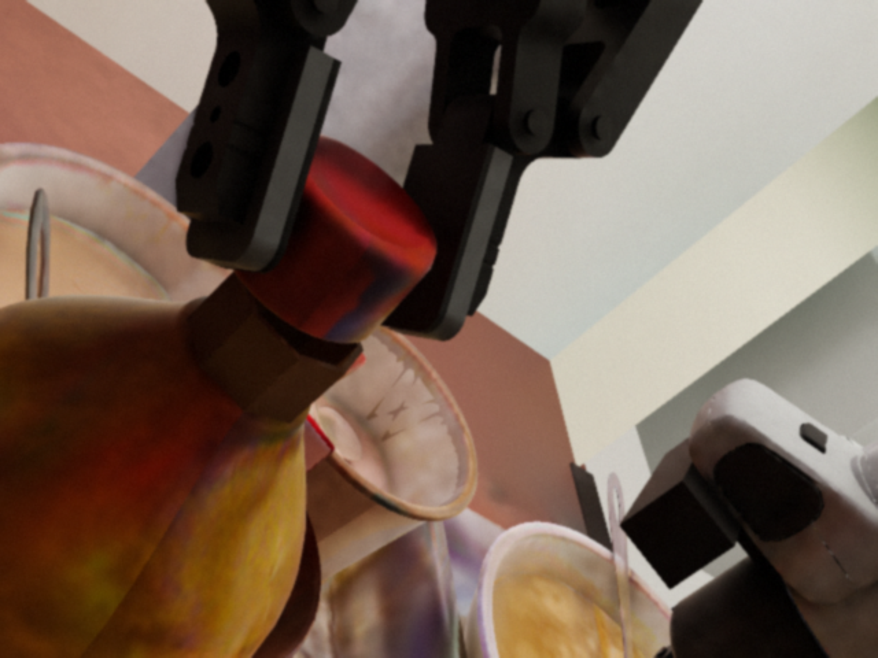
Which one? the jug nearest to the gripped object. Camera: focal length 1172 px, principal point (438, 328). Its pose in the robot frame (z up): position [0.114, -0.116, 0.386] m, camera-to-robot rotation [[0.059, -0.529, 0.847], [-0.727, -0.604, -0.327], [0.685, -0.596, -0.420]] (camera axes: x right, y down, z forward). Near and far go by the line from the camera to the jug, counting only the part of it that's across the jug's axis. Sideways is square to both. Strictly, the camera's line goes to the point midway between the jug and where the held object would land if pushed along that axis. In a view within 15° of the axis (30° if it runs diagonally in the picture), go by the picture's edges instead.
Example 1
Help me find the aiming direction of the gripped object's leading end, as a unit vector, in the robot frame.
[-0.04, -0.09, -0.99]
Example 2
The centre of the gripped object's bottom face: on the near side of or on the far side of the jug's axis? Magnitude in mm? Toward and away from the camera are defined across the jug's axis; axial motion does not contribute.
0.4 mm to the near side
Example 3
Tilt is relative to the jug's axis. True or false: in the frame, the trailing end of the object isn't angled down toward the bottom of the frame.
True
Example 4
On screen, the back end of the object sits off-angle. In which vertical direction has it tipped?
Up
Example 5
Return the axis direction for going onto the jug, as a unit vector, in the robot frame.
[0.00, 0.00, -1.00]
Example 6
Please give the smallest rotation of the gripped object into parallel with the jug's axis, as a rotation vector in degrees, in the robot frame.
[5, -2, 0]
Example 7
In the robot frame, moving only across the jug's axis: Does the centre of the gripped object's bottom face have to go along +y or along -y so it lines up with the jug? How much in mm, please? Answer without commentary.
5.3 mm -y
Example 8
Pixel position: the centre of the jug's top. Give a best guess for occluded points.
(303, 309)
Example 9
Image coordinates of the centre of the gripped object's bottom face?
(296, 276)
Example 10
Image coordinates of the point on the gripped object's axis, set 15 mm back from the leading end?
(342, 220)
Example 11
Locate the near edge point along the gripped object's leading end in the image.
(261, 308)
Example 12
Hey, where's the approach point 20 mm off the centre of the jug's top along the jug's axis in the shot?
(372, 243)
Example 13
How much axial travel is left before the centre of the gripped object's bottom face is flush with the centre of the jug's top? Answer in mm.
4.1 mm
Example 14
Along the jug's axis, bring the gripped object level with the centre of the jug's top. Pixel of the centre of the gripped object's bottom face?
(282, 289)
